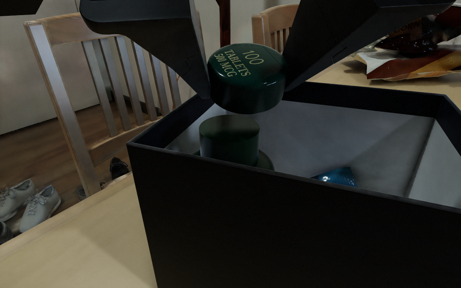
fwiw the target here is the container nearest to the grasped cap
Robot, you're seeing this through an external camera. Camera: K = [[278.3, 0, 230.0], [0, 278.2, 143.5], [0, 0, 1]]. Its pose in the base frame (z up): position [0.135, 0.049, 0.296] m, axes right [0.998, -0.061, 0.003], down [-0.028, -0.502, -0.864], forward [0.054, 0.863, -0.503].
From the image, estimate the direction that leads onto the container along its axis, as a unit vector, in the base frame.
[0.00, 0.00, -1.00]

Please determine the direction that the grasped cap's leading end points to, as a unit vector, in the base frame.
[0.01, 0.30, -0.95]

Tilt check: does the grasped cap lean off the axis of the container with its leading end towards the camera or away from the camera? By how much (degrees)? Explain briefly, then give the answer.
If it were straight, the grasped cap would be seen about 71° from end-on
It's seen about 53° from end-on
Its tail end leans 71 - 53 = 18° towards the camera, so its leading end points away from the camera
So: Away, 18 degrees

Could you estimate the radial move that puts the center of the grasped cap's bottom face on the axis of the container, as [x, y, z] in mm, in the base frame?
[-9.8, -15.9, 0.0]

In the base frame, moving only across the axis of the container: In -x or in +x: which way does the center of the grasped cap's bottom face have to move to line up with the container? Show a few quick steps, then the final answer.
Move right ≈ -8.3 mm, along [1.00, -0.09, 0.00]
Move away from the camera ≈ -16.8 mm, along [0.09, 1.00, 0.00]
x: -8.3 × 1.0 + -16.8 × 0.09 = -9.8 mm
So: -x

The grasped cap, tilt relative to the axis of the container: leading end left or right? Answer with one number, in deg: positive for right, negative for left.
-1

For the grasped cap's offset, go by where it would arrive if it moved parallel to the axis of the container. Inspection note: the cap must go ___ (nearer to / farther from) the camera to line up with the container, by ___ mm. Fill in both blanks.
Nearer to, 16.8 mm

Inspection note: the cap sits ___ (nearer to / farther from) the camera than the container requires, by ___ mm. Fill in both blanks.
Farther from, 16.8 mm

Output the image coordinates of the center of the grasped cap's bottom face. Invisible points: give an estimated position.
[245, 90]

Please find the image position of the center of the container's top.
[229, 127]

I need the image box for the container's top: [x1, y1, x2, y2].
[199, 114, 259, 142]

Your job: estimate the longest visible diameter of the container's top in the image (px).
61 px

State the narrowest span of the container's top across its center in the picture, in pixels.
28 px

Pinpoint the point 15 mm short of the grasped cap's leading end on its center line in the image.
[247, 66]

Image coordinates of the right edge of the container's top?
[260, 127]

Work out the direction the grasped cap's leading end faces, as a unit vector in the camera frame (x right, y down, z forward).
[-0.01, 0.68, 0.74]

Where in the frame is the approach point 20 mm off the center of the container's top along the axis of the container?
[229, 89]

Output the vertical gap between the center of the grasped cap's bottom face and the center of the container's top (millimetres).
13.6 mm

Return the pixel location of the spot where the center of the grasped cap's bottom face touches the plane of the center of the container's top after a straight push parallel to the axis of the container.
[245, 113]

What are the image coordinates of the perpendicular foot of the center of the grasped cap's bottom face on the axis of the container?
[229, 102]

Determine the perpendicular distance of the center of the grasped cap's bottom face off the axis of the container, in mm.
18.7 mm

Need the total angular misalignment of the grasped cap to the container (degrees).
17 degrees
